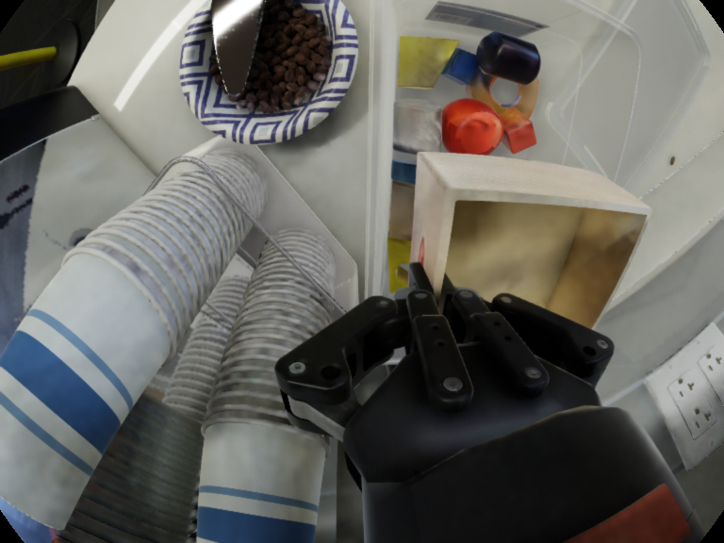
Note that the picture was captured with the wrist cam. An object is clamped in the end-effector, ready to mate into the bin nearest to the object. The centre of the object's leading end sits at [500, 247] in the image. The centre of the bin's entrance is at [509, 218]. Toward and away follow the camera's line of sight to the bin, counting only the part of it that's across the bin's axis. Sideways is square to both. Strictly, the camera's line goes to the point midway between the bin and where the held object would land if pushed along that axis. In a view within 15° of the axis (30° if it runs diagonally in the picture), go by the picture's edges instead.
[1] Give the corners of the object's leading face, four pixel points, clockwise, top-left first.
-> [417, 151], [593, 170], [544, 308], [404, 319]
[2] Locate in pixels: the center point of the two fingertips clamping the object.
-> [422, 277]
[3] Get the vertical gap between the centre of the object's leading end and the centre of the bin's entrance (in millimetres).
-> 8.4 mm
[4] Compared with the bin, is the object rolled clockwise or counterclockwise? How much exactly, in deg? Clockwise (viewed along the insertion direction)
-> counterclockwise, 2°
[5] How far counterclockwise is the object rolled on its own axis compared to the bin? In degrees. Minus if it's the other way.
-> 2
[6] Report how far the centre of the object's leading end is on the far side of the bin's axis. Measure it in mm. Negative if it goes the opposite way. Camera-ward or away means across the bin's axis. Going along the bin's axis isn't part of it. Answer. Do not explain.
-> 8.5
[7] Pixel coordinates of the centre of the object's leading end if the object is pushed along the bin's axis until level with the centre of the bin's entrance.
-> [496, 241]
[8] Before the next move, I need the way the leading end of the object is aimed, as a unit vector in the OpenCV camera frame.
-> [-0.02, -0.60, 0.80]
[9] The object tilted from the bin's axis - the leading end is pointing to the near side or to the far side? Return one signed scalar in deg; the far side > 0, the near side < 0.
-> 0
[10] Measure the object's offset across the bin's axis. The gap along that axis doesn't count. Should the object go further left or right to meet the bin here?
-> right
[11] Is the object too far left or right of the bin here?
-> left
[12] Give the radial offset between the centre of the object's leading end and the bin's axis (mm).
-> 20.3 mm
